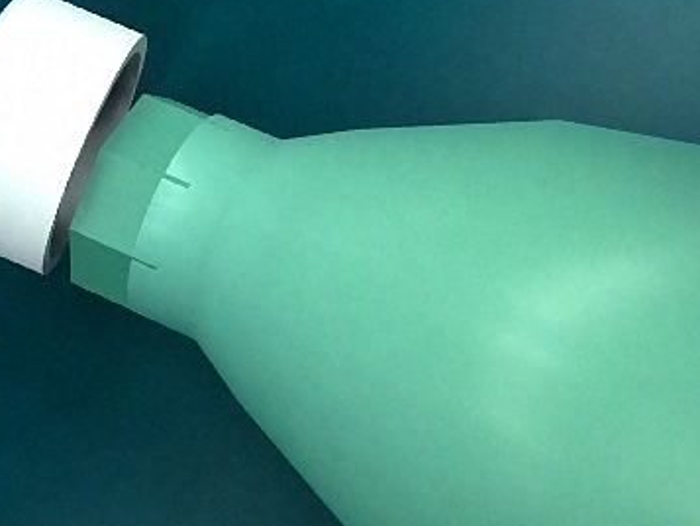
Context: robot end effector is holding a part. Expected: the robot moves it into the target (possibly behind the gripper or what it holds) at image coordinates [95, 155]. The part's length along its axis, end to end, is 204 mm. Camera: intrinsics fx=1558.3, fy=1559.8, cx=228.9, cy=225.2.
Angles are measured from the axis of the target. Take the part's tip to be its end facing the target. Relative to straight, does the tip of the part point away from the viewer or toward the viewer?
away
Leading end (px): (121, 188)
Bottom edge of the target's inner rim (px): (51, 259)
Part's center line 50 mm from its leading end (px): (518, 361)
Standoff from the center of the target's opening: 4 mm
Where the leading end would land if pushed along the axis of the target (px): (87, 174)
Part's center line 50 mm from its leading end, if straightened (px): (513, 356)
